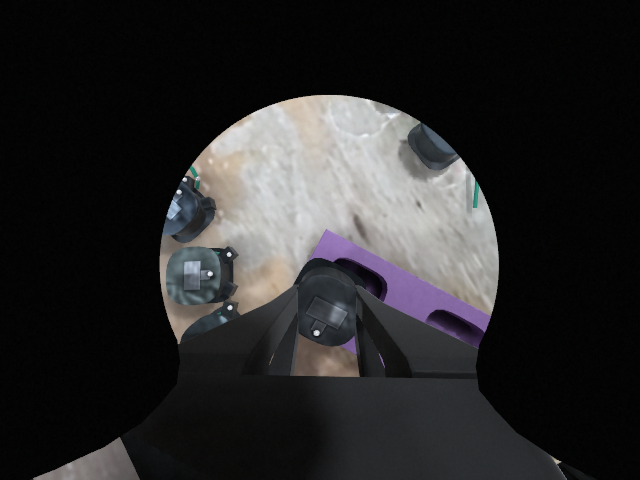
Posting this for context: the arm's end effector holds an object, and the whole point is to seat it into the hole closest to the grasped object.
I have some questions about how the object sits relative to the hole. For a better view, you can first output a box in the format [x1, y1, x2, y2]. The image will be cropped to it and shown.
[160, 180, 400, 420]
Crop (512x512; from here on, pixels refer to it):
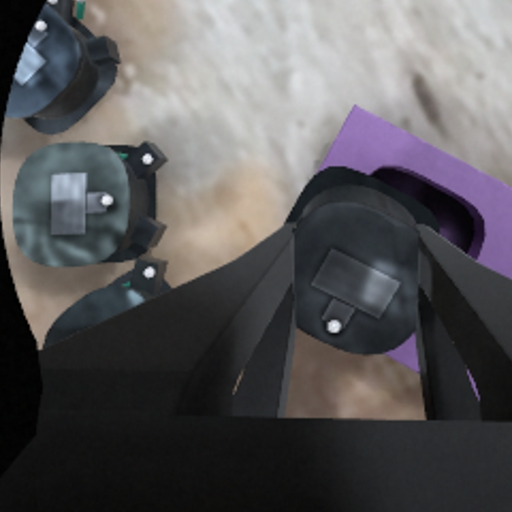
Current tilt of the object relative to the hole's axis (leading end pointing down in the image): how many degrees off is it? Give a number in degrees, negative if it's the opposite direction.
-20
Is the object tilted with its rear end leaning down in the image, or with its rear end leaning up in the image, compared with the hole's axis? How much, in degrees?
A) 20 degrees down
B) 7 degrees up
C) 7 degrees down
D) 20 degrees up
A
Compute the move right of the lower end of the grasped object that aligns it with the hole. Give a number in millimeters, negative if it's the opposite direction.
14.1
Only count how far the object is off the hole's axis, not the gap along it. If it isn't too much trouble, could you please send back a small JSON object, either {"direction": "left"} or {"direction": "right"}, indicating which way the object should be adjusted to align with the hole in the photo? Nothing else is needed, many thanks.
{"direction": "right"}
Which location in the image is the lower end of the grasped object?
(352, 247)
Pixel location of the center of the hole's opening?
(405, 246)
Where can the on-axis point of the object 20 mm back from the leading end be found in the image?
(352, 287)
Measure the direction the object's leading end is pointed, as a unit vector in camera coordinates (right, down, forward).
[0.03, -0.21, 0.98]
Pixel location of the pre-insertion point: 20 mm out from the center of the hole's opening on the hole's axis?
(412, 253)
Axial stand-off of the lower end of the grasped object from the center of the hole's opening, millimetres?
Can't tell exactly when looking along the axis: about 4 to 21 mm. A side view would settle it.
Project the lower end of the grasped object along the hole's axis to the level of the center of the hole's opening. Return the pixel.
(352, 244)
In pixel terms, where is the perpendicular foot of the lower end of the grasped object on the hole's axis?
(409, 250)
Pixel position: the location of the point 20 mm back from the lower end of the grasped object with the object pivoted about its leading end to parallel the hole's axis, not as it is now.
(352, 255)
